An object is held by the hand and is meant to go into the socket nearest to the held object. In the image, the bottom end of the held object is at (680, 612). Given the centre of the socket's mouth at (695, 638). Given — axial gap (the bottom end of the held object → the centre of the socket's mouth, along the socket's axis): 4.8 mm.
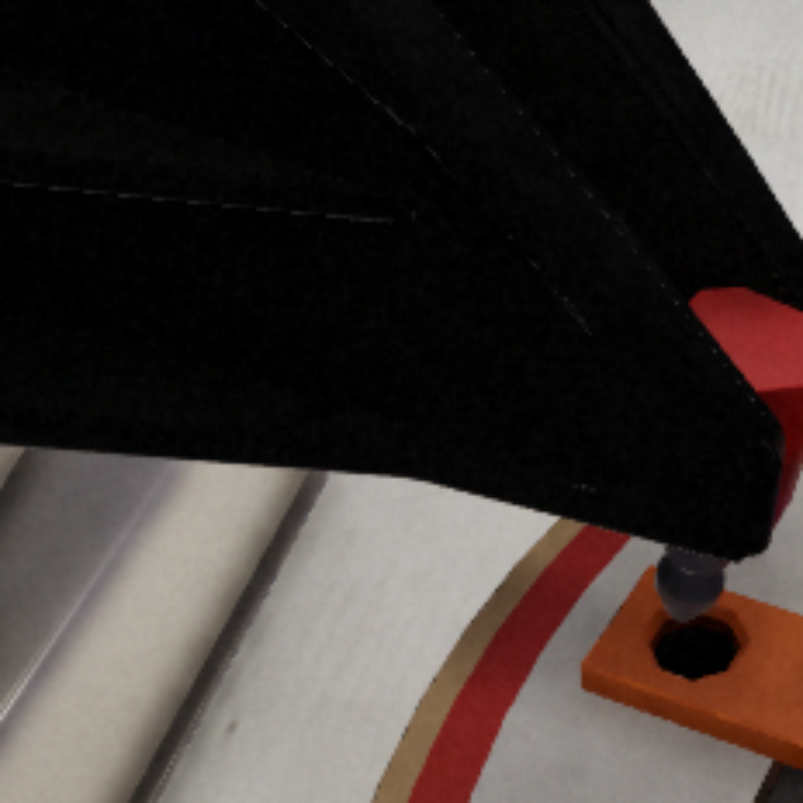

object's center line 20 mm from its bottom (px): (726, 444)
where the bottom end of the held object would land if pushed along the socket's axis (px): (680, 653)
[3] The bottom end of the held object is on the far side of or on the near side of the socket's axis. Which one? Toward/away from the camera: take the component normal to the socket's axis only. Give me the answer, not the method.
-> near side
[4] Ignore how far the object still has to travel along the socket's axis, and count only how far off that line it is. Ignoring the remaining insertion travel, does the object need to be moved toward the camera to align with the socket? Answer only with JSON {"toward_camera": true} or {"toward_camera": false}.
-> {"toward_camera": false}
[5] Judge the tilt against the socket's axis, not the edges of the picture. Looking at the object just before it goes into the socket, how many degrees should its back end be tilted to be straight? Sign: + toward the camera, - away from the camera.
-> -5°
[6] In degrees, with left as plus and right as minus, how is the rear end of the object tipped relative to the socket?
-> -11°
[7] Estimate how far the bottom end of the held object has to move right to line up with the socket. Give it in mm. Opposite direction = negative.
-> 1.3
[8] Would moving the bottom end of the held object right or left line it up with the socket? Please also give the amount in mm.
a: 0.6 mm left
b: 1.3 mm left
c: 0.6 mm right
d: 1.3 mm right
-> d
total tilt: 12°
